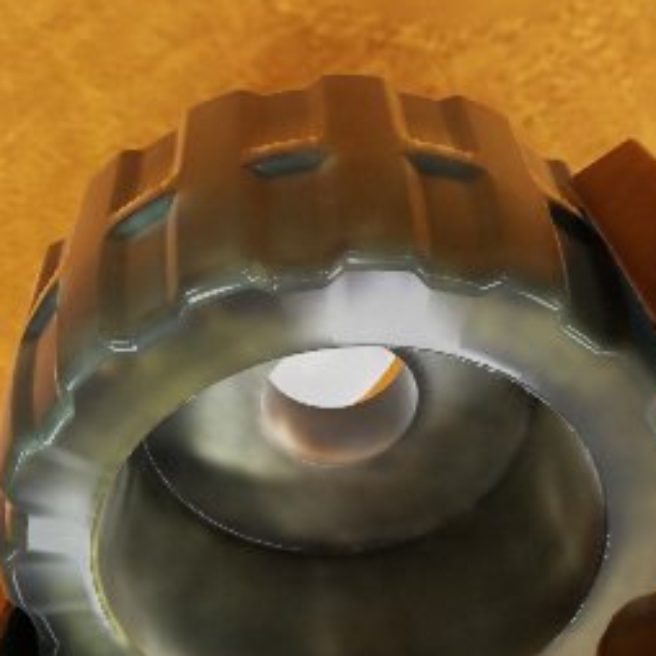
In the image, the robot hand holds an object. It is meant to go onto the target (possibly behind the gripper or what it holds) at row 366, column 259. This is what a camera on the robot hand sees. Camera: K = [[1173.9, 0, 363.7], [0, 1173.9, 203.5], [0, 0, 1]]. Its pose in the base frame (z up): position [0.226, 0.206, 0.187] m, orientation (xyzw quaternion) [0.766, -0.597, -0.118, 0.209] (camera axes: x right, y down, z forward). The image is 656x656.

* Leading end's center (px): (333, 343)
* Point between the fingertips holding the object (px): (349, 431)
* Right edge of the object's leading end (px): (622, 330)
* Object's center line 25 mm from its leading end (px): (351, 516)
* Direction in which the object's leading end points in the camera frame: [-0.08, -0.48, 0.87]
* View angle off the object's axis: 36°
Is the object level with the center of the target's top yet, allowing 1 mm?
Yes
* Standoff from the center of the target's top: 1 mm
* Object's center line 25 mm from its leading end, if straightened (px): (346, 511)
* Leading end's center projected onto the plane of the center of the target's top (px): (333, 339)
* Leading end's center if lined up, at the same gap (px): (259, 370)
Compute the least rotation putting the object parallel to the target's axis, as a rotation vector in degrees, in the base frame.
[-1, 1, 0]
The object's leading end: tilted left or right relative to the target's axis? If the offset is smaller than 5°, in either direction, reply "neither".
neither
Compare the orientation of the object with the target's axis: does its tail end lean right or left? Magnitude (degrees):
Right, 1°
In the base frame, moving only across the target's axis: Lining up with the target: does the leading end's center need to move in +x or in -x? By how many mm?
-x, 5 mm
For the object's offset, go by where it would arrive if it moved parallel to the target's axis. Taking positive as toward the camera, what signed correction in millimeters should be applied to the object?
-3 mm
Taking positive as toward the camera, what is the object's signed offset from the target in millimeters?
+3 mm
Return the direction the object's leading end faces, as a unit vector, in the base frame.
[0.02, 0.02, -1.00]
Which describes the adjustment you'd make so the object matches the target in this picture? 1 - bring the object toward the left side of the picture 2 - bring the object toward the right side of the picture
1
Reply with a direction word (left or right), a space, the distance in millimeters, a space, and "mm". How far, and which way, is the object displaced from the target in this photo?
right 8 mm
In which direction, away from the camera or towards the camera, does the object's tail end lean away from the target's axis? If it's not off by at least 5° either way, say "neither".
neither
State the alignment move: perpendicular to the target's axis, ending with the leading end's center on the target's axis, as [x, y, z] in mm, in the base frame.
[-4.9, 6.7, 0.0]
